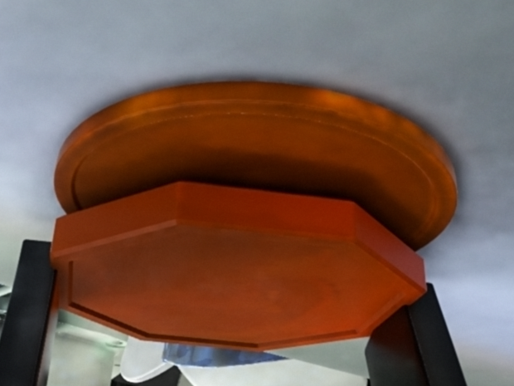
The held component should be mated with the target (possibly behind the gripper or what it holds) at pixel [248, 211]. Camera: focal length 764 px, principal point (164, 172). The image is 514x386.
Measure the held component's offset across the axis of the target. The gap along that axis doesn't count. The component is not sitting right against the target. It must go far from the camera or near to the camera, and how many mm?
Near to the camera, by 17 mm.
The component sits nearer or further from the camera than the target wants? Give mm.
Further, 17 mm.
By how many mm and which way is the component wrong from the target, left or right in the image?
3 mm left
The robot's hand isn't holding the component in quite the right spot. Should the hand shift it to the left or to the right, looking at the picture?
It should shift it to the right.
